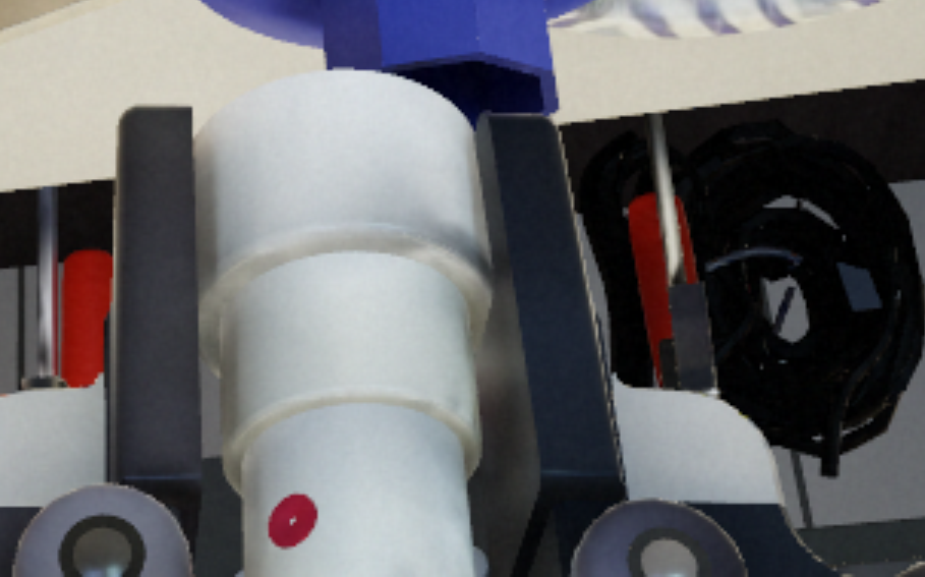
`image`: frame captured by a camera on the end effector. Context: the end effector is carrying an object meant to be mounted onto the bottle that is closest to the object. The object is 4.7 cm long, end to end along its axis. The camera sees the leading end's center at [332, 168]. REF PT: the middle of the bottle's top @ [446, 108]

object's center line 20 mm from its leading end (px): [347, 350]
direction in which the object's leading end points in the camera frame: [-0.05, -0.74, 0.68]
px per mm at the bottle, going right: 10.7
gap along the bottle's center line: 5 mm
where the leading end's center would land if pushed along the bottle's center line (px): [327, 118]
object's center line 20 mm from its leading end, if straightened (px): [349, 378]

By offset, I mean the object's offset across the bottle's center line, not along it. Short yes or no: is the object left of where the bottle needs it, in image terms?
Yes

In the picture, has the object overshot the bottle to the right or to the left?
It has overshot to the left.

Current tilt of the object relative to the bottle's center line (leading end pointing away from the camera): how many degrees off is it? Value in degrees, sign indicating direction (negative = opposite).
16

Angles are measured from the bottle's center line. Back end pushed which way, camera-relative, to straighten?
Away from the camera.

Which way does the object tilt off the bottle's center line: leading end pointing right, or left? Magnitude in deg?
1° left
